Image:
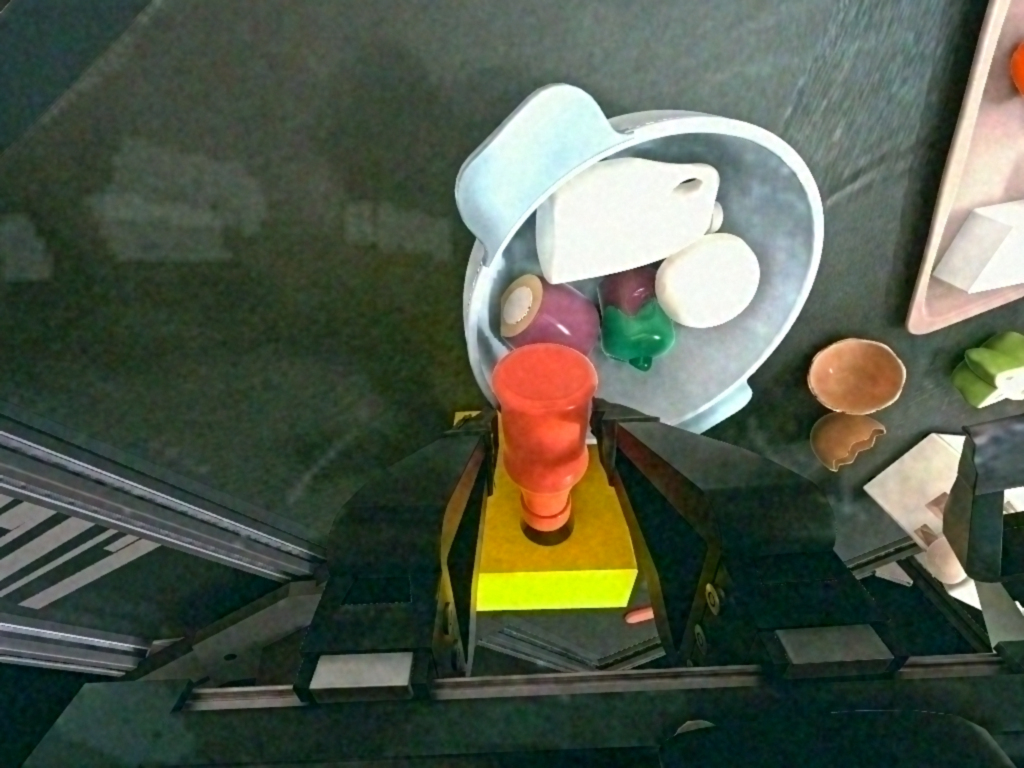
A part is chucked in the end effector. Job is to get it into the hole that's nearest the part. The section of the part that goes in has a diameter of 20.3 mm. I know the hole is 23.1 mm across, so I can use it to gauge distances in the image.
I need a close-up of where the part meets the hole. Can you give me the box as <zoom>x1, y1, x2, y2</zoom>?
<zoom>440, 360, 670, 590</zoom>
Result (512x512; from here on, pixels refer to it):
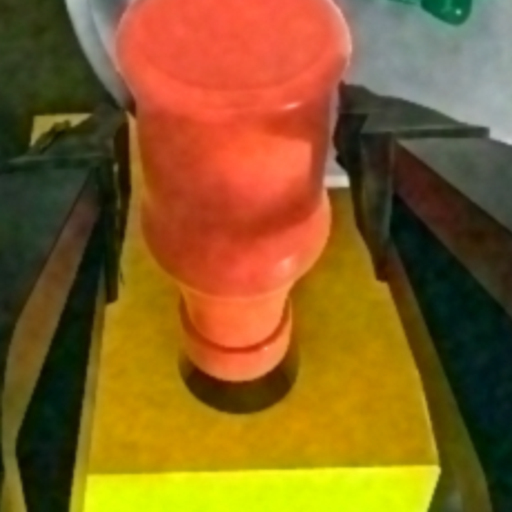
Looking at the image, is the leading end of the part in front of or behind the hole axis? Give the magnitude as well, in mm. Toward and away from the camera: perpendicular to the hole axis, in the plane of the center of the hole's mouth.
behind, 1.9 mm
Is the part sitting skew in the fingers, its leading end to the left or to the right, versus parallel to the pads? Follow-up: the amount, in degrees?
right, 1°
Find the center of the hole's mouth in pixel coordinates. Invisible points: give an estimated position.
(238, 355)
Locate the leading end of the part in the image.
(235, 334)
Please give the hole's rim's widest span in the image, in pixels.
123 px
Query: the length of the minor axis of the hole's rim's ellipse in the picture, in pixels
111 px
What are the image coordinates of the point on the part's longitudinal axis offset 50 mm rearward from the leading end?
(232, 152)
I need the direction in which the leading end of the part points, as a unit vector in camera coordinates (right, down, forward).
[0.06, 0.75, 0.66]
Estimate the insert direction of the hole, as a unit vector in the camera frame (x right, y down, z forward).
[0.06, 0.74, 0.67]
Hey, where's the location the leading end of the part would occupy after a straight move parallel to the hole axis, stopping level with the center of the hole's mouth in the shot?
(235, 346)
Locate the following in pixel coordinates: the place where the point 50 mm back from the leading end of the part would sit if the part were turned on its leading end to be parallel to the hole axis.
(234, 157)
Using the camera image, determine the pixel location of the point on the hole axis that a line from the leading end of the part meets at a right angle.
(238, 343)
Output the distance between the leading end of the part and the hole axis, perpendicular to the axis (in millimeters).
2.0 mm
